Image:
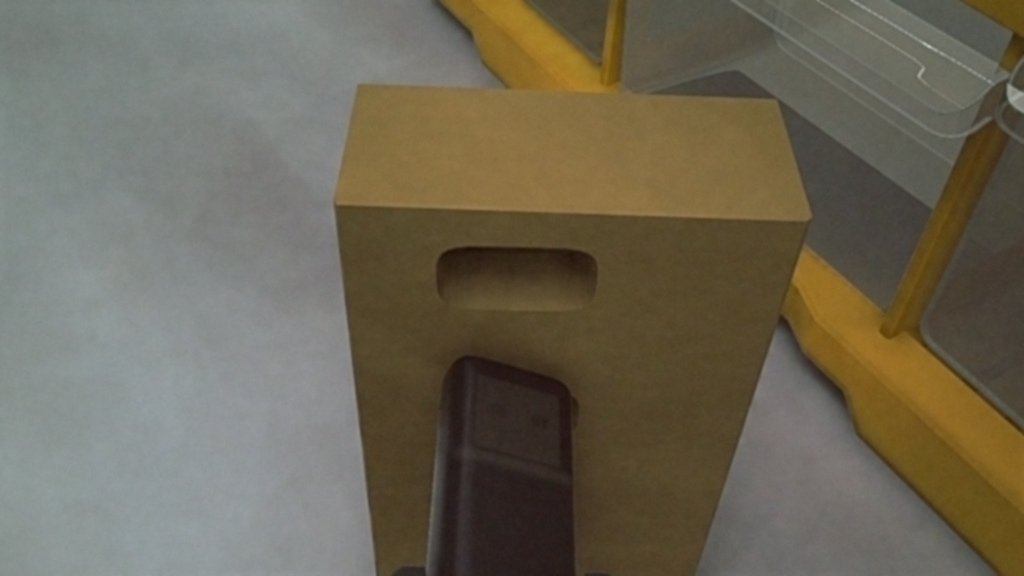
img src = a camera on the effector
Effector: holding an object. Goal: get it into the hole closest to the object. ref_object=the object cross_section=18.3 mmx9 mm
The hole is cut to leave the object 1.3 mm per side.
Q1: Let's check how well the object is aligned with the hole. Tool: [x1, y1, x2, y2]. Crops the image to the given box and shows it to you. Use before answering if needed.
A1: [210, 96, 690, 576]
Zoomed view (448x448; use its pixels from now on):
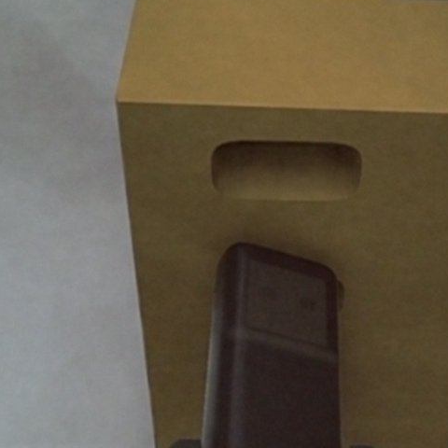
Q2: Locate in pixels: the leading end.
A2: (277, 266)
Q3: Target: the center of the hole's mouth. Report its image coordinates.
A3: (279, 297)
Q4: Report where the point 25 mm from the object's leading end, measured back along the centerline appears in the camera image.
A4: (273, 411)
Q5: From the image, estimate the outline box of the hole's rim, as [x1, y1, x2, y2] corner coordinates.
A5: [213, 273, 344, 319]
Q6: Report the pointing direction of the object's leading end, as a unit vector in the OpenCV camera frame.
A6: [0.02, -0.72, 0.70]
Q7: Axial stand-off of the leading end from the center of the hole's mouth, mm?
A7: 1.3 mm
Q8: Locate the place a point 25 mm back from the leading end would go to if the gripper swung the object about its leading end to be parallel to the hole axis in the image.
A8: (274, 410)
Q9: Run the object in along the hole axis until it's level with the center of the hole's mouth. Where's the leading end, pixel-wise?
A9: (277, 259)
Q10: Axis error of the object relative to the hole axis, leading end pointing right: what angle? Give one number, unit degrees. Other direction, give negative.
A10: 0
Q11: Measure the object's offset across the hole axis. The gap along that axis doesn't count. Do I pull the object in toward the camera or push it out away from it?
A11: Push it out away from the camera, 9.3 mm.
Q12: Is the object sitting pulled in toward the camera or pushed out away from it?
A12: Pulled in toward the camera, 9.3 mm.
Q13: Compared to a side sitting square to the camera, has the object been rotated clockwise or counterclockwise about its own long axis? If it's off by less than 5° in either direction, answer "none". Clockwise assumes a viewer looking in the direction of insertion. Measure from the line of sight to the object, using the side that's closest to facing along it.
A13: Clockwise
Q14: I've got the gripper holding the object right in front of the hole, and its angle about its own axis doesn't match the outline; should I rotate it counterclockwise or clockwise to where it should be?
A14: Rotate it 22° counterclockwise.
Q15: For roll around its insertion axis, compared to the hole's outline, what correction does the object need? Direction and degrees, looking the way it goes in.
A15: Counterclockwise 22°
